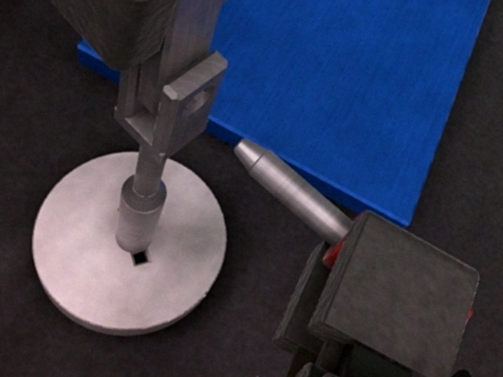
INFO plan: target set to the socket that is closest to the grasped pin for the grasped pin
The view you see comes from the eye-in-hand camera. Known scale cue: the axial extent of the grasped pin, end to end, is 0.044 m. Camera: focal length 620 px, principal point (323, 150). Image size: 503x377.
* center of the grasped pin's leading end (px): (238, 143)
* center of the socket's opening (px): (198, 100)
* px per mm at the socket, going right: 6.0
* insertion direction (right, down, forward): [-0.70, -0.71, 0.07]
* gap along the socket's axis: 11.2 mm
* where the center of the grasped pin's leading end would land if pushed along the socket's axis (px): (189, 93)
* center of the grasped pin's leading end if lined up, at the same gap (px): (244, 147)
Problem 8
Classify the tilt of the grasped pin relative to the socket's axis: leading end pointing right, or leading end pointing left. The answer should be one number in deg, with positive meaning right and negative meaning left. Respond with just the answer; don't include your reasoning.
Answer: -5
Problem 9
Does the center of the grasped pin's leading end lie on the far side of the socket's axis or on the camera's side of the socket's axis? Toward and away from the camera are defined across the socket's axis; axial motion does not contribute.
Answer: camera's side
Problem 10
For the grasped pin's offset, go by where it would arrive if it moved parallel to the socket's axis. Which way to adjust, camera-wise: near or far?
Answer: Far.
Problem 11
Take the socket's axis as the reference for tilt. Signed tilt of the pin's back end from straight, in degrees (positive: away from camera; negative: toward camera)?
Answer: +3°
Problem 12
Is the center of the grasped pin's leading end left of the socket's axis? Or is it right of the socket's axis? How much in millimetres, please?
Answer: 0.2 mm left
